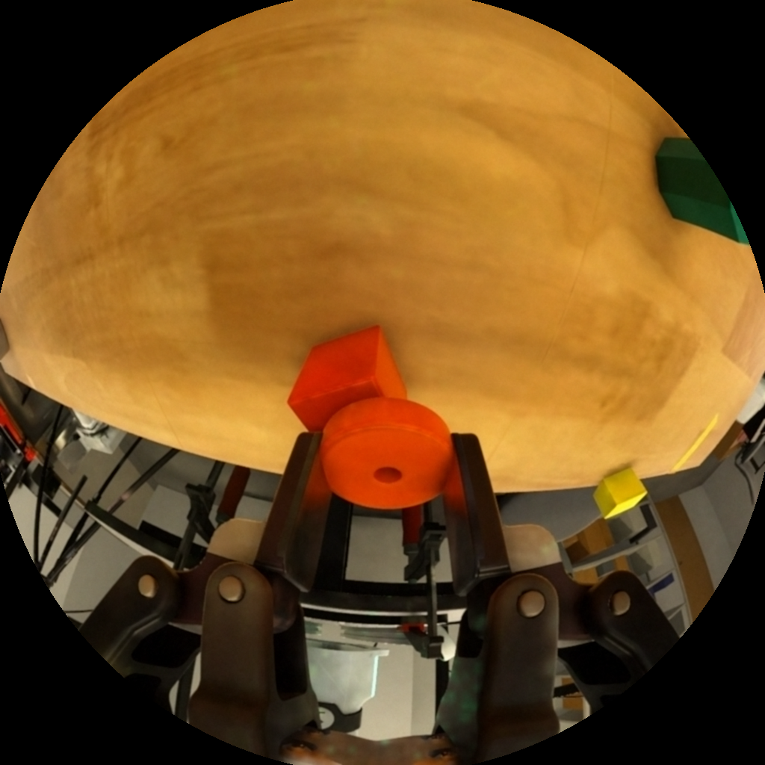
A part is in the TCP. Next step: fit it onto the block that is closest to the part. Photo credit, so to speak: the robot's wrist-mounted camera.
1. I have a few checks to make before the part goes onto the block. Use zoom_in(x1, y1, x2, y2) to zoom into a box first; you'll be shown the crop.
zoom_in(270, 220, 580, 530)
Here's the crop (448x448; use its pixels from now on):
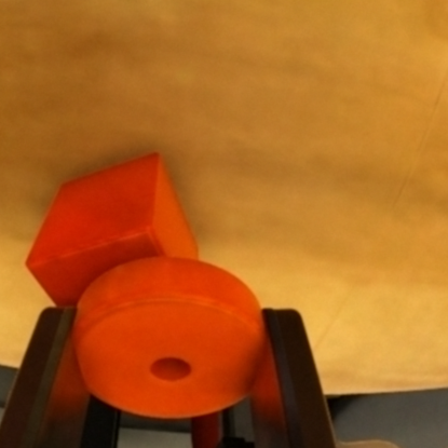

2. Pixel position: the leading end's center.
(169, 329)

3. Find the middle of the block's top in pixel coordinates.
(117, 304)

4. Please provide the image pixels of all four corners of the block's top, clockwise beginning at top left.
(20, 263), (150, 226), (204, 337), (94, 358)

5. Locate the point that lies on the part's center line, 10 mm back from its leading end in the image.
(168, 369)

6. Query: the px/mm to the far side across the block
3.2

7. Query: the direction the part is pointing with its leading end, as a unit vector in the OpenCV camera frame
[0.04, -0.56, 0.83]

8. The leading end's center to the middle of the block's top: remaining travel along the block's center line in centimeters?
0.6 cm

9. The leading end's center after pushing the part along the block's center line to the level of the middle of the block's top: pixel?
(170, 307)

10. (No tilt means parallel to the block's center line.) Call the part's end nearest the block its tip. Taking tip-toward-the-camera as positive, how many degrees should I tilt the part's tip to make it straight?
3 degrees

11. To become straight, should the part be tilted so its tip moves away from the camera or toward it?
It should be tilted so its tip moves toward the camera.

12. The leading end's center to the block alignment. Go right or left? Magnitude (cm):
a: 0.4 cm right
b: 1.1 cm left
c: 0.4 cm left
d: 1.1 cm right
b

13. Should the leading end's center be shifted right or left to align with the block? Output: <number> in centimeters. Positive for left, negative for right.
1.1

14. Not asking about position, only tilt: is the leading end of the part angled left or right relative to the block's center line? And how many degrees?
0 degrees
